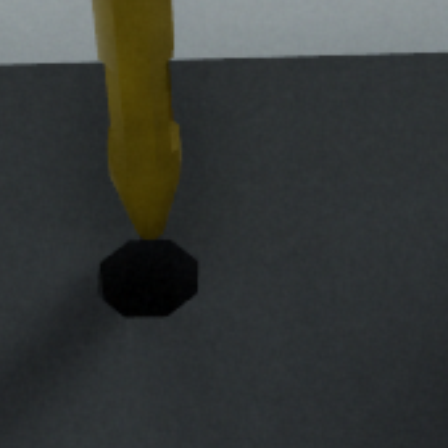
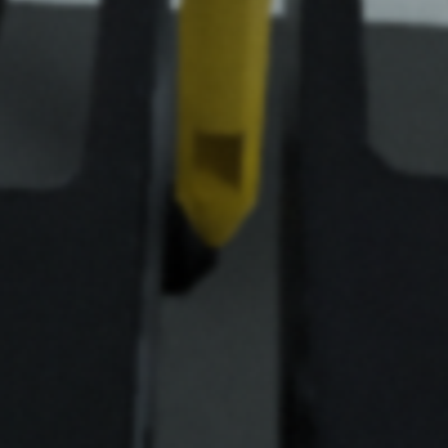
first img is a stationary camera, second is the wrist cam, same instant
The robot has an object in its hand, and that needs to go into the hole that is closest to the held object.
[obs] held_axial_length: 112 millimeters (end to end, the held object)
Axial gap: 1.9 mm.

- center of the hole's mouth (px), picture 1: (147,278)
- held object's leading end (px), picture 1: (150,231)
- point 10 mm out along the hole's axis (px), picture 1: (141,212)
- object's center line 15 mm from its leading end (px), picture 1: (142,130)
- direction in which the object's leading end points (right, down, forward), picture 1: [0.10, 0.50, 0.86]
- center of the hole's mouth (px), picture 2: (163,237)
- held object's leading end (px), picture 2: (214,233)
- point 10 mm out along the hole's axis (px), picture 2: (165,186)
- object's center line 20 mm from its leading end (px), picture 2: (219,128)
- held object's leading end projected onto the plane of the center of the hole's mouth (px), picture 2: (213,242)
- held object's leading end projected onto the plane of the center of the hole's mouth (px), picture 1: (151,243)
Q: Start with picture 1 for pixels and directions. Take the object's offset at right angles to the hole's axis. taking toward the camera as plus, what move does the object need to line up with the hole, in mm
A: +4.6 mm
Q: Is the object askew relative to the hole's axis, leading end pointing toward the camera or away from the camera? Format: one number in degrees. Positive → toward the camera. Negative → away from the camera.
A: -1
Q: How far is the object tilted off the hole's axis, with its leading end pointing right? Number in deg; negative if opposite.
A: 0
